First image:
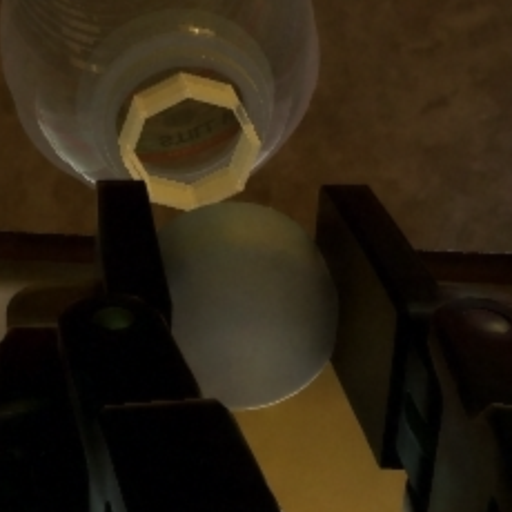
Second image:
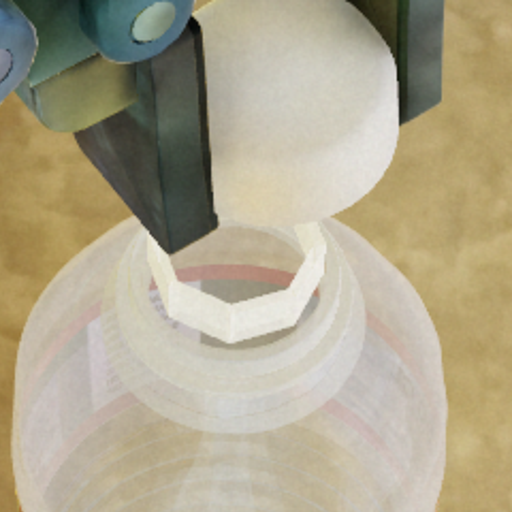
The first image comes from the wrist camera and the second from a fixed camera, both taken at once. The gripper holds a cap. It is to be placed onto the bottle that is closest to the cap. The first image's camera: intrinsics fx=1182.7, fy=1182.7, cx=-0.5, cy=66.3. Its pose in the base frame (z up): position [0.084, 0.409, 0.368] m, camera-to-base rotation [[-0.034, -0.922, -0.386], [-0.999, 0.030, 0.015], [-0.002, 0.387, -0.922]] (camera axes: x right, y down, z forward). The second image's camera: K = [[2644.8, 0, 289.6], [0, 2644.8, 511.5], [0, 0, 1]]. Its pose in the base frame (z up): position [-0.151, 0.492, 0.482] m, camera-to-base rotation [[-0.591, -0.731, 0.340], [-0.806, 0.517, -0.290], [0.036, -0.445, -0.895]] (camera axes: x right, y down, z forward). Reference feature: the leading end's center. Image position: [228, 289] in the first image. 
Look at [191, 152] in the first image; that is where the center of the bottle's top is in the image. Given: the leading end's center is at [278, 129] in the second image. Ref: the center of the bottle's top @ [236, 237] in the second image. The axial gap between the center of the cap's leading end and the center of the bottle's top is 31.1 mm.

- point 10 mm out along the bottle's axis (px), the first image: [201, 181]
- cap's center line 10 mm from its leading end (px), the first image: [239, 326]
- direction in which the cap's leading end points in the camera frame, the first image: [0.03, -0.32, 0.95]
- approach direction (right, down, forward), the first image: [0.00, -0.39, 0.92]
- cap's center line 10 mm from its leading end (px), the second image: [275, 76]
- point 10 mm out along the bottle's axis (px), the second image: [238, 194]
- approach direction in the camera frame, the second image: [-0.04, 0.44, 0.89]
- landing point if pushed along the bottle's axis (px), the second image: [270, 268]
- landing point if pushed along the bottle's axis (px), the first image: [195, 185]
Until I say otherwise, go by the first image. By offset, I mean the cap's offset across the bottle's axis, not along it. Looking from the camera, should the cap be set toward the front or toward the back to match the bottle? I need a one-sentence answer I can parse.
It should be set toward the front.
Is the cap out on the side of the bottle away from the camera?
Yes
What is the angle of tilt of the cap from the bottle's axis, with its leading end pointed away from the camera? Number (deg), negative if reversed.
4
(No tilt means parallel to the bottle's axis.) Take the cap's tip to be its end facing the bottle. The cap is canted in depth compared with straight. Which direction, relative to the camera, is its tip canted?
Away from the camera
